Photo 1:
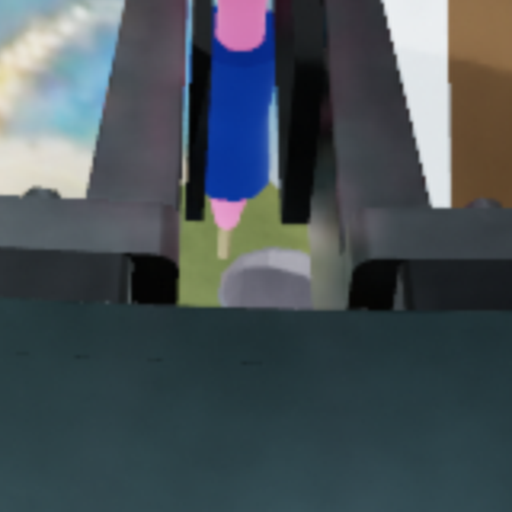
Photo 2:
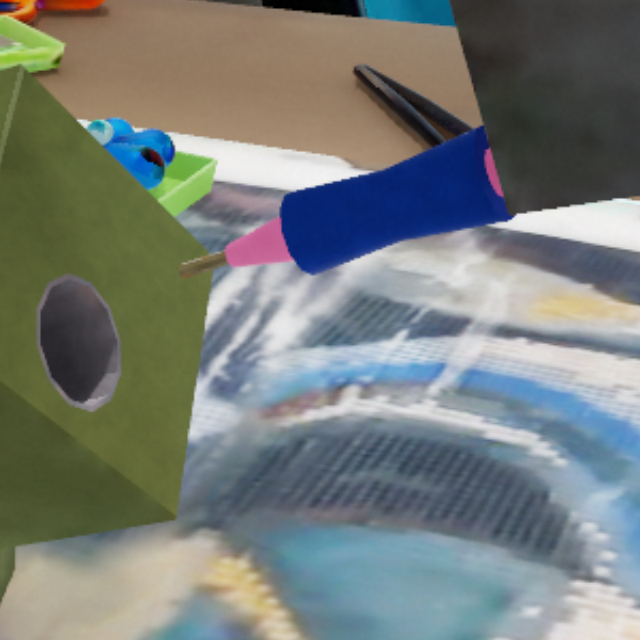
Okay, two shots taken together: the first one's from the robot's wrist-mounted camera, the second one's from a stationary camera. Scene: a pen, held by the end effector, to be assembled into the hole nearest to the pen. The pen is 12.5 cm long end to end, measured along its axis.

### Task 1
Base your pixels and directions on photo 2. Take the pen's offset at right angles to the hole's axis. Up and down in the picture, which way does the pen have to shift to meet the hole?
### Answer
Down
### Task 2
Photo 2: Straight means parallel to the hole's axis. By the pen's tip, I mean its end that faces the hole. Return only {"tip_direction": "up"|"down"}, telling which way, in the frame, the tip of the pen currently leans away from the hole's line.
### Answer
{"tip_direction": "down"}
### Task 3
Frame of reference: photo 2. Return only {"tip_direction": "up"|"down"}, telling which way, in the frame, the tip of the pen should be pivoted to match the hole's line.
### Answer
{"tip_direction": "up"}
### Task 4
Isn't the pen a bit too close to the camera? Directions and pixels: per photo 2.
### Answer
No
